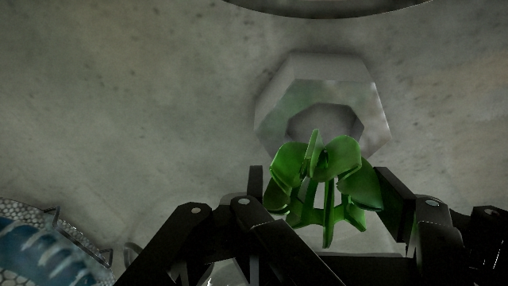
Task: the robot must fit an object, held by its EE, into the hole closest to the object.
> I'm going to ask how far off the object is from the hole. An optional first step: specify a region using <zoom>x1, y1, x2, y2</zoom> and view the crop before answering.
<zoom>210, 40, 430, 260</zoom>
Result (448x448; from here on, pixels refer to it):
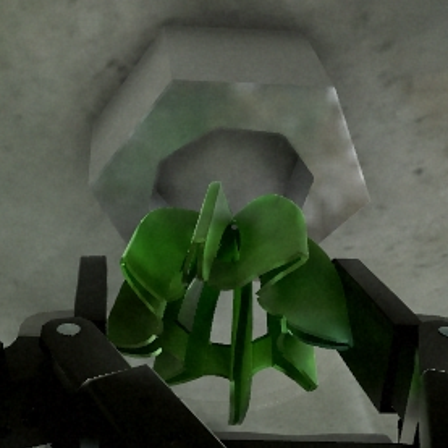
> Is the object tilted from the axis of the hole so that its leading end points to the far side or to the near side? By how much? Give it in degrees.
10° to the far side
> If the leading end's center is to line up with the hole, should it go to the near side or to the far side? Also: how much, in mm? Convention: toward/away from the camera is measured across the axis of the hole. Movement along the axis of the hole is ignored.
2.4 mm to the near side
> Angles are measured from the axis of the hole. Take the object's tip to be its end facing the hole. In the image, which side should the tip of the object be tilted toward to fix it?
Left
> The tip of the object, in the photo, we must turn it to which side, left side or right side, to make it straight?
left
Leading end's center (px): (234, 227)
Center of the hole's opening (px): (229, 195)
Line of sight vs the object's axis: 34°
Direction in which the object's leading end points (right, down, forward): [0.27, -0.53, 0.80]
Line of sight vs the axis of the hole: 39°
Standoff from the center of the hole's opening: 12.9 mm
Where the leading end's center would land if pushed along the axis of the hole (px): (228, 201)
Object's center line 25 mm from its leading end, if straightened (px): (247, 286)
